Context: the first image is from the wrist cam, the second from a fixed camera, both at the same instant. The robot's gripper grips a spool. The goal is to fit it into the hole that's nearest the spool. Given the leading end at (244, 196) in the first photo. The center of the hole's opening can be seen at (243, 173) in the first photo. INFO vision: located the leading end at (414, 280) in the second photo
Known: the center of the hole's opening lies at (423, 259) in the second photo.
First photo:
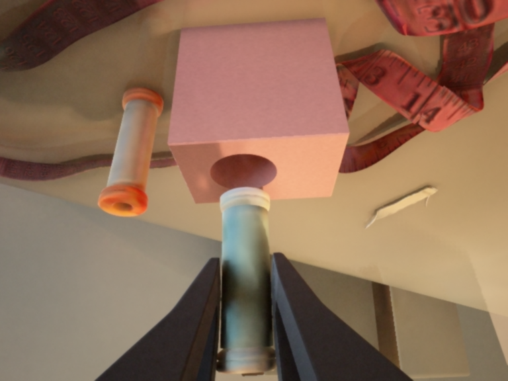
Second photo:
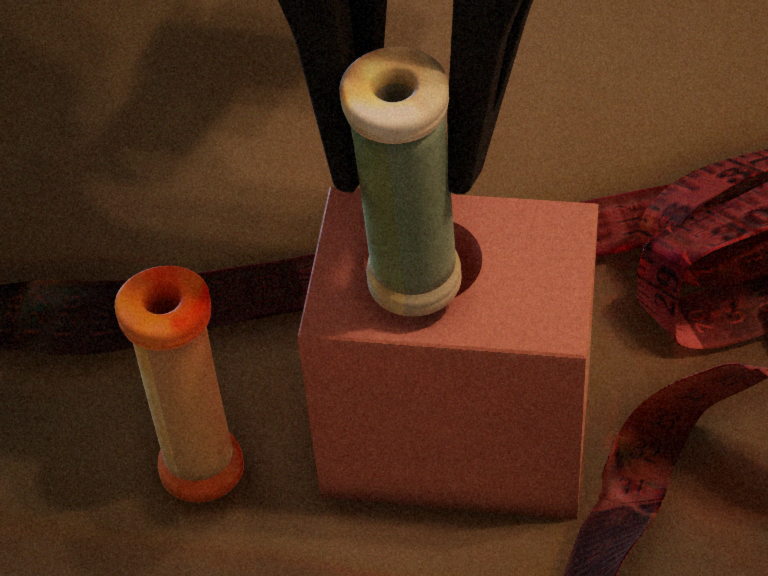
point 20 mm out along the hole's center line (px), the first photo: (244, 226)
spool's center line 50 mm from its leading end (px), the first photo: (246, 346)
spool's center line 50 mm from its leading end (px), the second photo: (396, 109)
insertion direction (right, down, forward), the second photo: [0.05, 0.64, 0.76]
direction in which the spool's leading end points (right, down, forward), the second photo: [0.07, 0.58, 0.81]
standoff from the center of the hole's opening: 4 mm
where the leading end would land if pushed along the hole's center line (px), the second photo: (415, 294)
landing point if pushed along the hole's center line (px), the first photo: (244, 186)
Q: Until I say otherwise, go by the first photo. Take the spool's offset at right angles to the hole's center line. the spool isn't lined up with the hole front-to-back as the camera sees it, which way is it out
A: back, away from the camera
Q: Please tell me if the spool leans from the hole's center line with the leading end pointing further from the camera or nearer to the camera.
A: nearer
